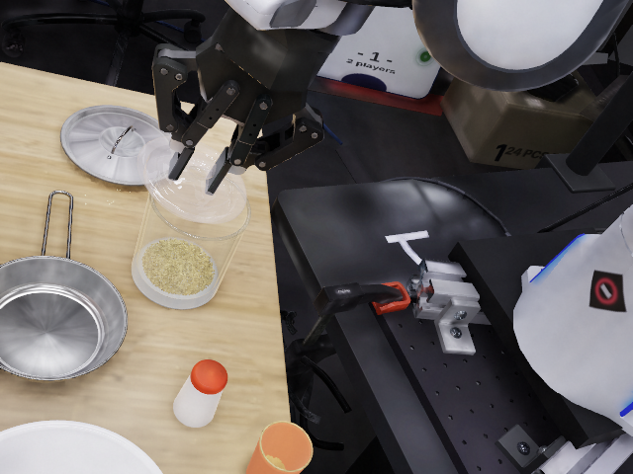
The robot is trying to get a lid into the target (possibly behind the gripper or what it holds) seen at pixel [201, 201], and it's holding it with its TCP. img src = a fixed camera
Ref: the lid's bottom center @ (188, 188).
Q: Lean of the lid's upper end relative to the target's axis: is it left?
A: No
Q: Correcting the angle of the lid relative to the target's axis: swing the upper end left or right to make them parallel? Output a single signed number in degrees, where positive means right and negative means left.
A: -9
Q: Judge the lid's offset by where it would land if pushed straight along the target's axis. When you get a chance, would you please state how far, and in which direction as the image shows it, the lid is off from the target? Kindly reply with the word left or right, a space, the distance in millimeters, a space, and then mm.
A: left 14 mm
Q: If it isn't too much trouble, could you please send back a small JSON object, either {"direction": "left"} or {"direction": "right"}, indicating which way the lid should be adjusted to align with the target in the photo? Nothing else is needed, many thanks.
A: {"direction": "right"}
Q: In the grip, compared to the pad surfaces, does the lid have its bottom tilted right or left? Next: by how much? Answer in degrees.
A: 0°
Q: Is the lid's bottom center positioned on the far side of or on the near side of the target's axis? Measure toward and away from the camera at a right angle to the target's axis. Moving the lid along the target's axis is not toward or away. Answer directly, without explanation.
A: Near side
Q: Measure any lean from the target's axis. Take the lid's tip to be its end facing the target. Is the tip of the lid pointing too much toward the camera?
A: Yes
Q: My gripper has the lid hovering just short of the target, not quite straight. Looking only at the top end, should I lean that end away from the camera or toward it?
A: Toward the camera.
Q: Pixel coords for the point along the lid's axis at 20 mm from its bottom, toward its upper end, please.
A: (198, 171)
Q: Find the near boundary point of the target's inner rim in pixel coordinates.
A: (190, 233)
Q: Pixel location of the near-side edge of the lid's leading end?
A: (177, 217)
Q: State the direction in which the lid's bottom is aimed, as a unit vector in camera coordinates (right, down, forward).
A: [-0.49, 0.63, 0.60]
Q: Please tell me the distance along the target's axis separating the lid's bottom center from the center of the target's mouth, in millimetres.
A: 18
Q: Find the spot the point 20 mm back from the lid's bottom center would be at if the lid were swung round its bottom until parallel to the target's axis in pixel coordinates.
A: (194, 170)
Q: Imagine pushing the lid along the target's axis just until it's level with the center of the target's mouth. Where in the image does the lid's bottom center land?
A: (182, 203)
